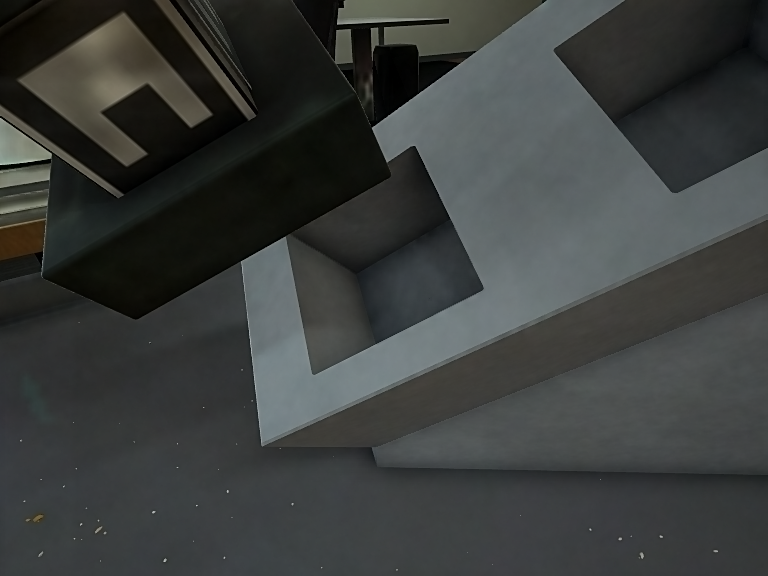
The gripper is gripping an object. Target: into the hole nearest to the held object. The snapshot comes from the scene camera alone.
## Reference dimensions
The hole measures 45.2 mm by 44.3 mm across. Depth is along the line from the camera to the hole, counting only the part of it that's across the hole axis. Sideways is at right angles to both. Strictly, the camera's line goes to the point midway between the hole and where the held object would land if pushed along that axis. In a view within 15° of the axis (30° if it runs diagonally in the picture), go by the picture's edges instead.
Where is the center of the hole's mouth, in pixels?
[366, 255]
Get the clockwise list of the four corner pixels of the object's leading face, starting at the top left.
[124, 151], [309, 39], [393, 179], [135, 324]
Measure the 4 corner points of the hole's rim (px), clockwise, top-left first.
[284, 232], [417, 141], [483, 290], [311, 376]
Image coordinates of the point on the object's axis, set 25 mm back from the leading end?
[100, 13]
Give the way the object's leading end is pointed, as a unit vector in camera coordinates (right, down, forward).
[0.31, 0.43, 0.85]
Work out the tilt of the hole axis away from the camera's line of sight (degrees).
41.3°
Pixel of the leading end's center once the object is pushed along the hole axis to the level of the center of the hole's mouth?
[366, 253]
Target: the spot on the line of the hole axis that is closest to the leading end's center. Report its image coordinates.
[233, 165]
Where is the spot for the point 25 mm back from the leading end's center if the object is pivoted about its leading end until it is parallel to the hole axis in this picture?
[64, 45]
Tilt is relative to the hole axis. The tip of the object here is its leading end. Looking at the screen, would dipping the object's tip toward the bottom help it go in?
No
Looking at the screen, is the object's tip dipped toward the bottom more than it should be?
Yes
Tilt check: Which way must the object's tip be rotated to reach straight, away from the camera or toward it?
The tip must be rotated 6.0° toward the camera.
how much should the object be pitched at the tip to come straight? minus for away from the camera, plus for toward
+6.0°
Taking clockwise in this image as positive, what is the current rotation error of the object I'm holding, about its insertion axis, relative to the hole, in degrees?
-7.6°
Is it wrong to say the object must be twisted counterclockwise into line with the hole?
Yes
